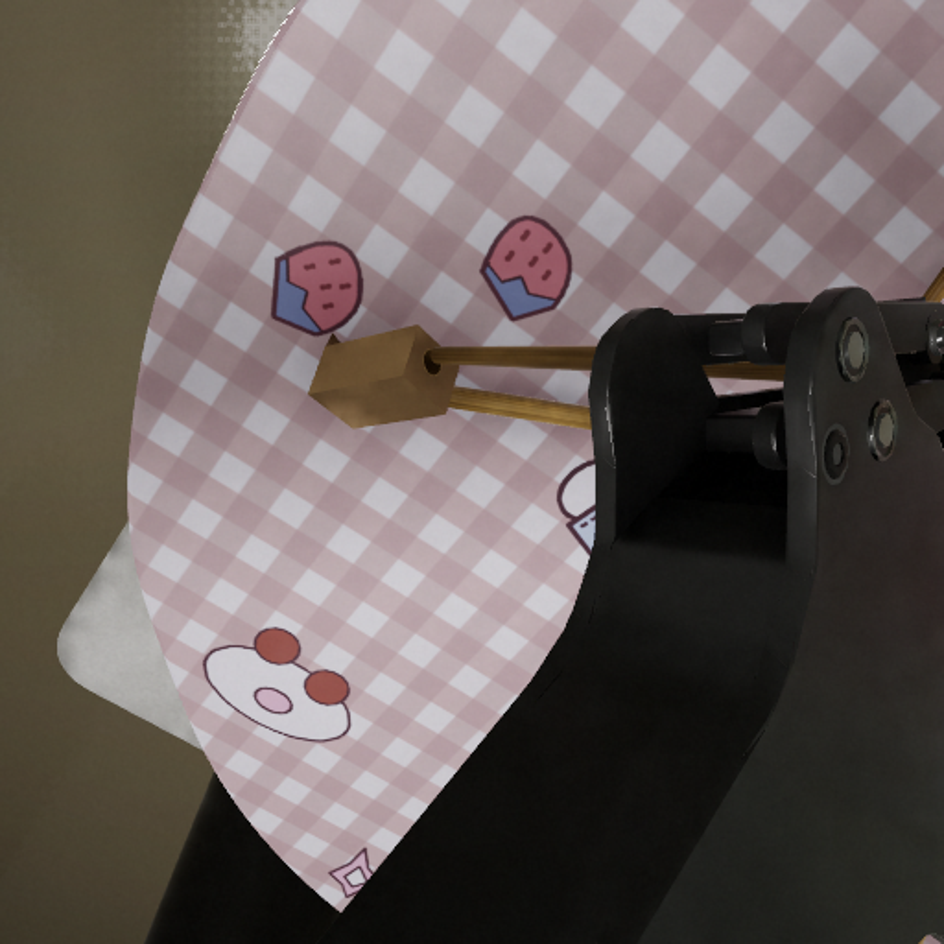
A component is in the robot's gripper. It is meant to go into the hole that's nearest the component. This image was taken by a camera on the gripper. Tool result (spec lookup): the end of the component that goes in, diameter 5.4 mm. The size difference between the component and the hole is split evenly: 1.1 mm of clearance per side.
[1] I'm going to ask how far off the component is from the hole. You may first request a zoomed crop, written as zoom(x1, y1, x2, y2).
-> zoom(340, 260, 530, 450)
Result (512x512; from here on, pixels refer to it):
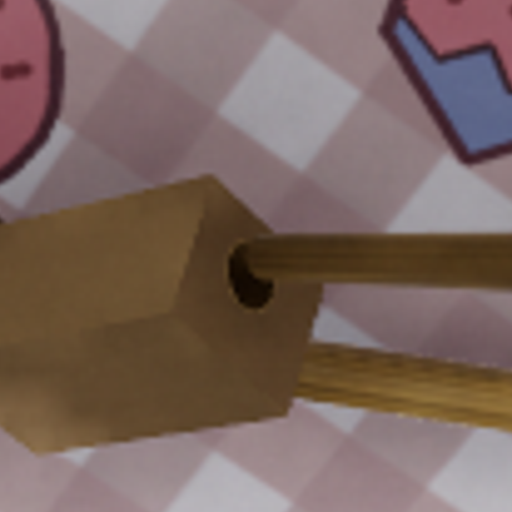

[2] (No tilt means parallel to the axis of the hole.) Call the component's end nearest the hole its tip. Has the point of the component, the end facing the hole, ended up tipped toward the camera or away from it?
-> Away from it

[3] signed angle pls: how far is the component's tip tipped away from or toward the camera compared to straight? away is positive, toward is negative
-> +18°
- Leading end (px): (259, 256)
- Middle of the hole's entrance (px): (250, 275)
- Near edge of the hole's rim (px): (229, 280)
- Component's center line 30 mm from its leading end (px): (429, 260)
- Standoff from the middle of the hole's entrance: 2 mm
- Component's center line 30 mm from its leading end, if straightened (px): (485, 210)
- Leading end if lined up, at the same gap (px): (264, 273)
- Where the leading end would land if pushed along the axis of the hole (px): (246, 259)
